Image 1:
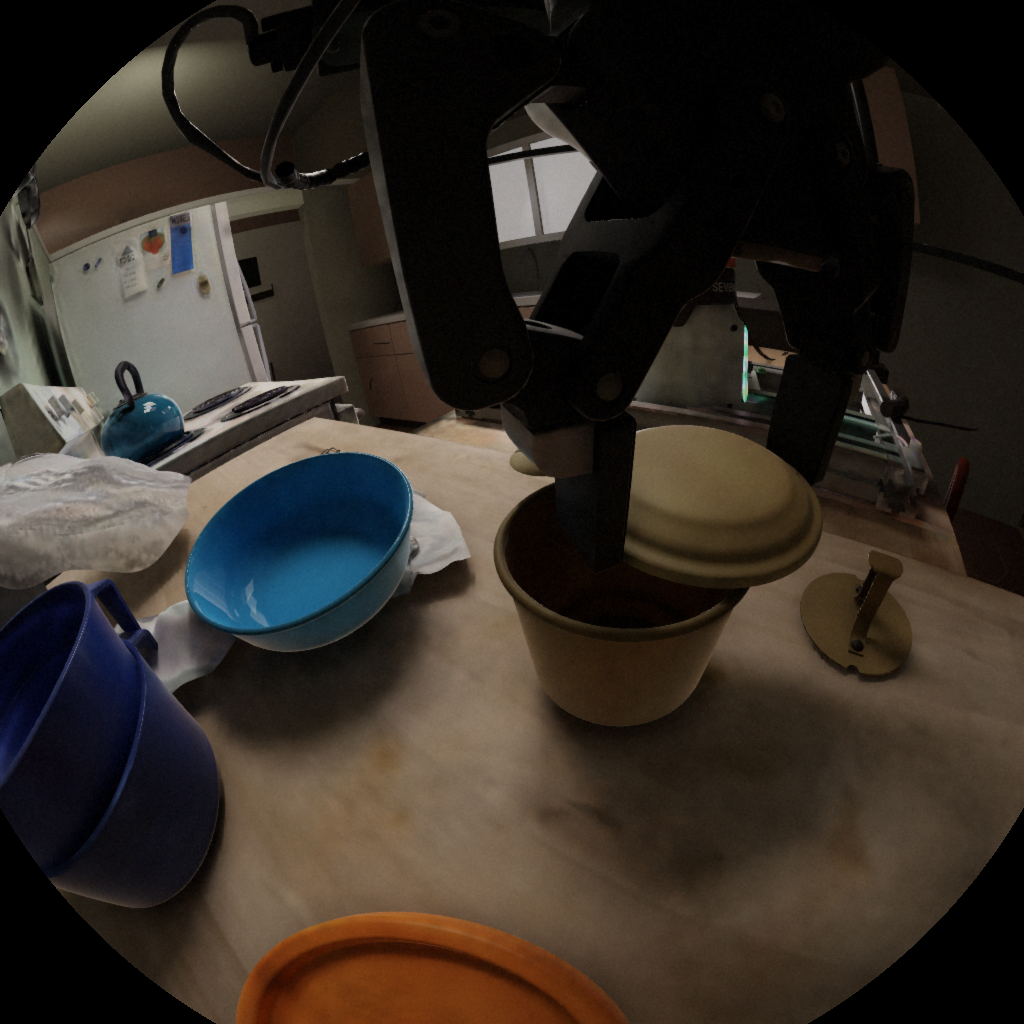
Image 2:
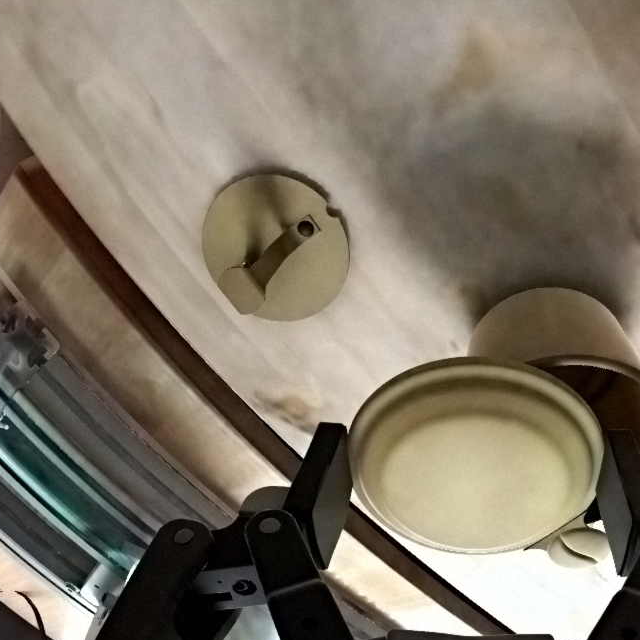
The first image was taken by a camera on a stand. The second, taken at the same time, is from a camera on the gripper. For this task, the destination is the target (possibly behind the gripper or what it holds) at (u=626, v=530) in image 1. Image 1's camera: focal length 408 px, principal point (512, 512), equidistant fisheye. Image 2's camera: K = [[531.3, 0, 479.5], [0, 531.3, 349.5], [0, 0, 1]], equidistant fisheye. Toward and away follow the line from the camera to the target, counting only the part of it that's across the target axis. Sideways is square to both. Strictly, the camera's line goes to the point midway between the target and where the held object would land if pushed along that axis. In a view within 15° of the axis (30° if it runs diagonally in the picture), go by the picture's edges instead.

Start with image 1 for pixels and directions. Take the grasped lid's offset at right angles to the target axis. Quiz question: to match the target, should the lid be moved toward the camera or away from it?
Toward it

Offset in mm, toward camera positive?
-17 mm

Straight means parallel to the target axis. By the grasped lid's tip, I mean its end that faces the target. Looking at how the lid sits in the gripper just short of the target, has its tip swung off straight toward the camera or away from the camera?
Its tip has swung 3° away from the camera.

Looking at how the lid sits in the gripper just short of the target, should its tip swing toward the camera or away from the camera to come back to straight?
Its tip should swing 3° toward the camera.

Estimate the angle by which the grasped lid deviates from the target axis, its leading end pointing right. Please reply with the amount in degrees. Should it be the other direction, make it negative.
-2

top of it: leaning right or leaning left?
right
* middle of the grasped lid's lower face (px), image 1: (699, 492)
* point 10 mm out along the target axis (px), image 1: (627, 498)
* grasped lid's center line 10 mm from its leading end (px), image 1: (703, 461)
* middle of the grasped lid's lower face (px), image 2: (475, 468)
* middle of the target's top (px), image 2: (563, 457)
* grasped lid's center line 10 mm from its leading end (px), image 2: (475, 492)
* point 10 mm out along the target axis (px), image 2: (567, 482)
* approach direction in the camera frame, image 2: [0.00, -0.55, 0.83]
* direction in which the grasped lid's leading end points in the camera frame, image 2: [0.00, -0.50, 0.87]
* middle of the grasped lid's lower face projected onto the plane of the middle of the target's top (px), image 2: (475, 459)
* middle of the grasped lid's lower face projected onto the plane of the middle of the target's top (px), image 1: (697, 502)

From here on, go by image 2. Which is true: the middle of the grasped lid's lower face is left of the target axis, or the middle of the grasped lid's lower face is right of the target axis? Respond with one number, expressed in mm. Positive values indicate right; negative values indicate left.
-26

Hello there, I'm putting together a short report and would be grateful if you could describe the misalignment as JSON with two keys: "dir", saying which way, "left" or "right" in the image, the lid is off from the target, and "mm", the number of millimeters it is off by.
{"dir": "left", "mm": 26}
